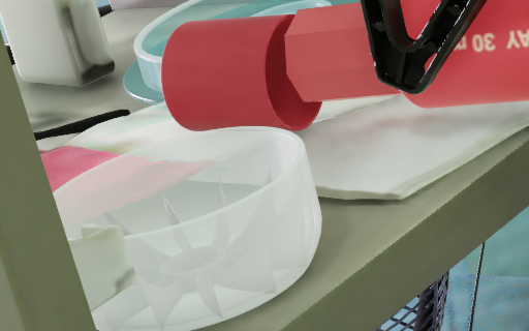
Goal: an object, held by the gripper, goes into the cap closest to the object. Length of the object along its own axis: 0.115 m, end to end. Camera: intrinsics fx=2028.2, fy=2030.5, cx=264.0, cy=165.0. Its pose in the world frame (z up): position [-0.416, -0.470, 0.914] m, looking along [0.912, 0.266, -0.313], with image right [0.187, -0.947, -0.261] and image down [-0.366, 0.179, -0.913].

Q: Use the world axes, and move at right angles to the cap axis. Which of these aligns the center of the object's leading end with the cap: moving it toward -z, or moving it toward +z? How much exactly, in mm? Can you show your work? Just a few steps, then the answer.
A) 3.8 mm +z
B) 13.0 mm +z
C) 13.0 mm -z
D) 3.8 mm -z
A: Move toward the bottom of the picture ≈ 4.7 mm, along [-0.31, 0.16, -0.94]
Move further from the camera ≈ -1.8 mm, along [0.89, -0.31, -0.35]
z: 4.7 × -0.94 + -1.8 × -0.35 = -3.8 mm
=> D
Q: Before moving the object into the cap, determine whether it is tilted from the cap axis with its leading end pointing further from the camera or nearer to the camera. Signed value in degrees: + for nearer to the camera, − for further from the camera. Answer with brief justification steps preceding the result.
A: If it were straight, the object would be seen about 58° from end-on
It's seen about 57° from end-on
Its tail end leans 58 - 57 = 1° nearer to the camera, so its leading end points further from the camera
=> -1
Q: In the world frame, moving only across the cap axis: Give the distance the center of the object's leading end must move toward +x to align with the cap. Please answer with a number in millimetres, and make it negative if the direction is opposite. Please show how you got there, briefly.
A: Move toward the bottom of the picture ≈ 4.7 mm, along [-0.31, 0.16, -0.94]
Move further from the camera ≈ -1.8 mm, along [0.89, -0.31, -0.35]
x: 4.7 × -0.31 + -1.8 × 0.89 = -3.1 mm
=> -3.1
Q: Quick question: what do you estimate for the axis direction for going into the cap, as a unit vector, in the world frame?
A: [0.34, 0.94, 0.04]
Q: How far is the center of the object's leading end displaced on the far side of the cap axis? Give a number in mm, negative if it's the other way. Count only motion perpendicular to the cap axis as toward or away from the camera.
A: 1.8
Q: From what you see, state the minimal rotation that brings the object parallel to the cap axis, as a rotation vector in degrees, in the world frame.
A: [3, -1, 0]
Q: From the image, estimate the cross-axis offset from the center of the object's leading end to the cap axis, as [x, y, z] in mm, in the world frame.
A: [-3.1, 1.3, -3.7]
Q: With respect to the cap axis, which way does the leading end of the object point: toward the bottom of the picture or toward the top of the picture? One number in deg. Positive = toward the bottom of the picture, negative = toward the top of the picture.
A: 3
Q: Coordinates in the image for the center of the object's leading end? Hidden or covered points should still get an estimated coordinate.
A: x=311, y=55
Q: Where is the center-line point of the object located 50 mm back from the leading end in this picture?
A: x=462, y=40
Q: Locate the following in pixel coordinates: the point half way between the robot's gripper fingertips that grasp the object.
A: x=432, y=66
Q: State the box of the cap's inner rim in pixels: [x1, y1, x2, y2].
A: [265, 17, 324, 127]
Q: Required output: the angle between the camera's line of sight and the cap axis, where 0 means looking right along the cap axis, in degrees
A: 58 degrees
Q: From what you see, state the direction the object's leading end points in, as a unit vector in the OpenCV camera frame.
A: [-0.82, 0.05, 0.57]
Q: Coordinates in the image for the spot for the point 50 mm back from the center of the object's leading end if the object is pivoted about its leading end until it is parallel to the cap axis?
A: x=465, y=49
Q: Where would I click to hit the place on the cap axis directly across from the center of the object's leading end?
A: x=308, y=72
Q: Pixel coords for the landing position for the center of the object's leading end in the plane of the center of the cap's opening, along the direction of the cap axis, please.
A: x=298, y=56
